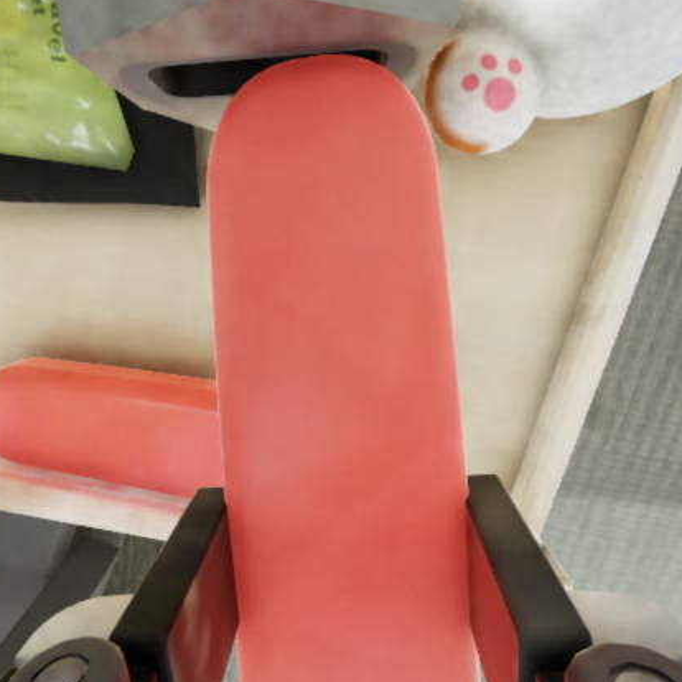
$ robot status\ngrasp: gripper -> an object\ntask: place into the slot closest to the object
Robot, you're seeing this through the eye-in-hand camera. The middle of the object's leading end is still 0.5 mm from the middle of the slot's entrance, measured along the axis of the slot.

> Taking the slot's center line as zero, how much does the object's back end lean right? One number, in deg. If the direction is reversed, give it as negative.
1.4

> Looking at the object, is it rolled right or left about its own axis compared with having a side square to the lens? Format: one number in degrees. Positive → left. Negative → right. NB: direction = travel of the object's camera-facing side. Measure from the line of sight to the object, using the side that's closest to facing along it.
4.8

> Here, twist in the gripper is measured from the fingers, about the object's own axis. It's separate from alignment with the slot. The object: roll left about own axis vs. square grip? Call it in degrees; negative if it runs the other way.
1.6

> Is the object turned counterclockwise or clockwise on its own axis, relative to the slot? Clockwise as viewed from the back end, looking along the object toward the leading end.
counterclockwise

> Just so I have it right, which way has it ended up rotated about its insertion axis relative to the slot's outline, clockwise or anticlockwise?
Anticlockwise

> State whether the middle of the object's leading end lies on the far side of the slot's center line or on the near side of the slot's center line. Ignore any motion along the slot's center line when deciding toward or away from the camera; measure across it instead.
near side

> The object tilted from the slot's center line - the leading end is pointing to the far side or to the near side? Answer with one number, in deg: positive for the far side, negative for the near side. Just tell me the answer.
7.1
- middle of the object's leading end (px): (311, 71)
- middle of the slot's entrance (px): (269, 76)
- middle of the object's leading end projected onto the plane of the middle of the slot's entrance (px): (311, 68)
